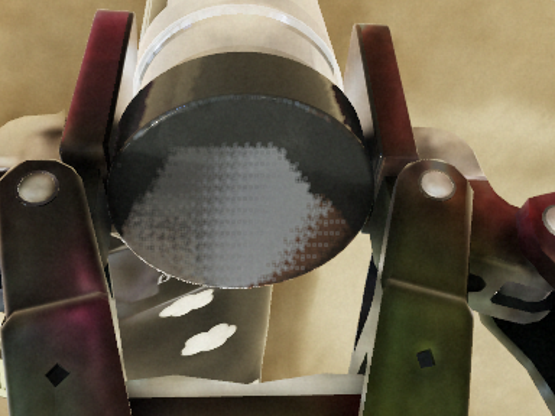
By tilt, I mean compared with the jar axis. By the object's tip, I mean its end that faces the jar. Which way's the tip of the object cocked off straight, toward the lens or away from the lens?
Toward

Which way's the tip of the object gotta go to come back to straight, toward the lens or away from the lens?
Away
